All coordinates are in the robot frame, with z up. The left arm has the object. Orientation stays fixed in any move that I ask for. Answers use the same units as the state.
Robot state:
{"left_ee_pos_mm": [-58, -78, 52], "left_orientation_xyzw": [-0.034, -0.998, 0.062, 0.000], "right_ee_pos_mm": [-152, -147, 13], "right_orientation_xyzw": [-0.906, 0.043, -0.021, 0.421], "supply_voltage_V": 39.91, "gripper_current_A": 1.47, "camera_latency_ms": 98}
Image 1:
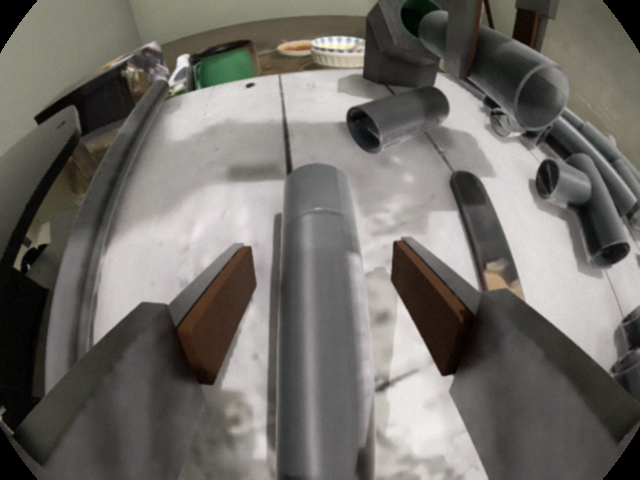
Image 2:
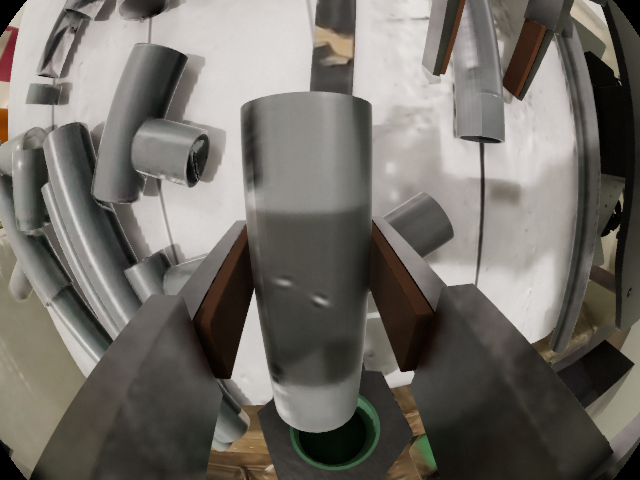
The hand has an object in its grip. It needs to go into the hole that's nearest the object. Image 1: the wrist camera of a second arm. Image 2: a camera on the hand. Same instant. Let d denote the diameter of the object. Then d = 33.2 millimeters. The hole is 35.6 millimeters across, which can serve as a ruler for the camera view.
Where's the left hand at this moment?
[-58, -78, 52]

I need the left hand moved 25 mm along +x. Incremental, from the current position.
[25, 0, 0]

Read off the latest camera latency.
98 ms
